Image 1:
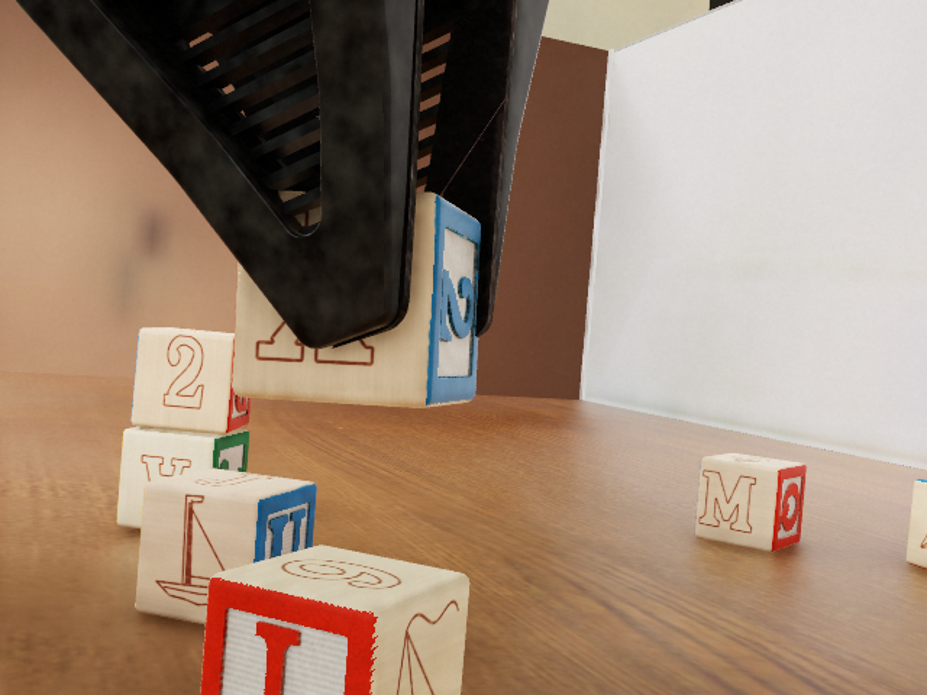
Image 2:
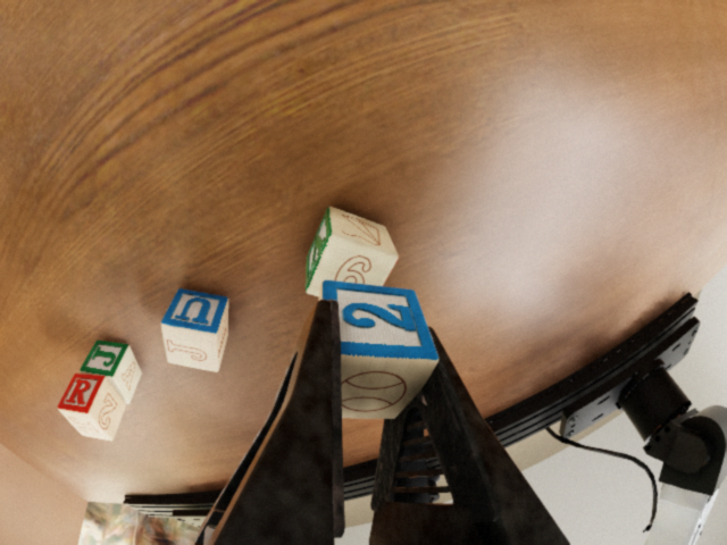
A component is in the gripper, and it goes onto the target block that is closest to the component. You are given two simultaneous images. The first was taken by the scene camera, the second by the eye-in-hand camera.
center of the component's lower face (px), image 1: (360, 400)
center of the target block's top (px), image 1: (345, 572)
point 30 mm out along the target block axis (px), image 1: (360, 381)
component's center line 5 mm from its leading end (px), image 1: (362, 367)
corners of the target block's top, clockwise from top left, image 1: (205, 572), (319, 542), (473, 572), (377, 612)
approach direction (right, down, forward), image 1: [-0.08, 1.00, 0.02]
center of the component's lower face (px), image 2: (360, 318)
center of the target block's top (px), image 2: (351, 275)
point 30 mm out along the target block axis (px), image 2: (360, 325)
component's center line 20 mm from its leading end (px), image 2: (366, 364)
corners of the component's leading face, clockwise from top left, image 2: (321, 277), (416, 287), (391, 351), (310, 345)
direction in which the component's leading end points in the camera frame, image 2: [-0.10, -0.56, 0.82]
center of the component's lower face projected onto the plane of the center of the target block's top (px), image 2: (352, 275)
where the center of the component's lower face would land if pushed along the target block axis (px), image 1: (346, 573)
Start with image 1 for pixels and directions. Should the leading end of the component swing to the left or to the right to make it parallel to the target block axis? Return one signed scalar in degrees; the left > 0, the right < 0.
2
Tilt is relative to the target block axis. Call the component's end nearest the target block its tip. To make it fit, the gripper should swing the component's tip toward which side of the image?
Left
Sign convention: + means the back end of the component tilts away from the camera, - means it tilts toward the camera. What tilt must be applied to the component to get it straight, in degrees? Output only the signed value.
-2
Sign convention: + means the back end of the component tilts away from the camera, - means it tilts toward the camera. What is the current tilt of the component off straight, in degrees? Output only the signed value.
+2
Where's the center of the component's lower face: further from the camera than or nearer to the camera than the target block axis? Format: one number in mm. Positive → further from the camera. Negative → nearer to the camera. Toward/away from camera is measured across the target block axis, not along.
-0.3
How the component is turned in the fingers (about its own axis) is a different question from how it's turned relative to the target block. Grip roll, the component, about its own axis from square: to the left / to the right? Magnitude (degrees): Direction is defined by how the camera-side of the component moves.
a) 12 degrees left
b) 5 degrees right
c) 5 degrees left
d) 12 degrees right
d
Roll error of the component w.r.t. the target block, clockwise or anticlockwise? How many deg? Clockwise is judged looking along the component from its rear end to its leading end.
13 degrees anticlockwise
